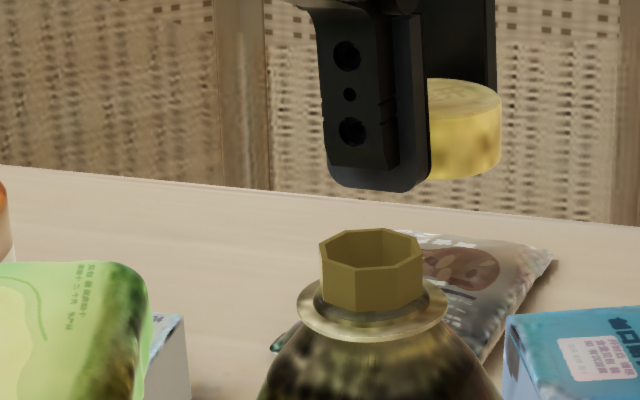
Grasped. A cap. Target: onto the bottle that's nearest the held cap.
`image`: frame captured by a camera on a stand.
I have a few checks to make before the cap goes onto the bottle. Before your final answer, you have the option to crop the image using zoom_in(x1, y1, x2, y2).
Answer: zoom_in(260, 10, 640, 390)
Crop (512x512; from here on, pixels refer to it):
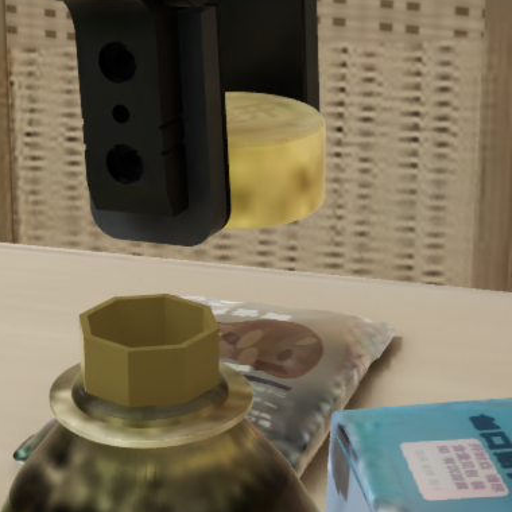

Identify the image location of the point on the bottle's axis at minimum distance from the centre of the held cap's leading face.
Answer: (145, 197)

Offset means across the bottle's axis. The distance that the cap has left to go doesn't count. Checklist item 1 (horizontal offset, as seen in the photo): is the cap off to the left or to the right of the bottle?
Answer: Right

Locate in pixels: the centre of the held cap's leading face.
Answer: (234, 199)

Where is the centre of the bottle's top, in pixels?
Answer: (147, 321)

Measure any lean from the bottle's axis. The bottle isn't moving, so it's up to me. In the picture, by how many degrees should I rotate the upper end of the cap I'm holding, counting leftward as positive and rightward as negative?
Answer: 2°

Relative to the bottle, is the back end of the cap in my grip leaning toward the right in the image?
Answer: Yes

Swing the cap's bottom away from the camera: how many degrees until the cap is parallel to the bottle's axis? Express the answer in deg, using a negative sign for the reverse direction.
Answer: 0

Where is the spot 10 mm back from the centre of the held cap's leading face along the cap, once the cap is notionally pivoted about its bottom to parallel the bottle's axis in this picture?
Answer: (234, 142)

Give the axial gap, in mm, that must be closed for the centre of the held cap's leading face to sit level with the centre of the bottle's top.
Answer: 22.8 mm

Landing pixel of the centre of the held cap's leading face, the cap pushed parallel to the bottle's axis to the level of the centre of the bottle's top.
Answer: (234, 323)

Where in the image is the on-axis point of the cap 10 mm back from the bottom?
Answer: (236, 142)

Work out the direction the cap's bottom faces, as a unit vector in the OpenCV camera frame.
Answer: [0.00, 0.93, 0.37]

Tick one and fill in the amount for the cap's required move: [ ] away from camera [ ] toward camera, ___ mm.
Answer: Away from camera, 1.3 mm
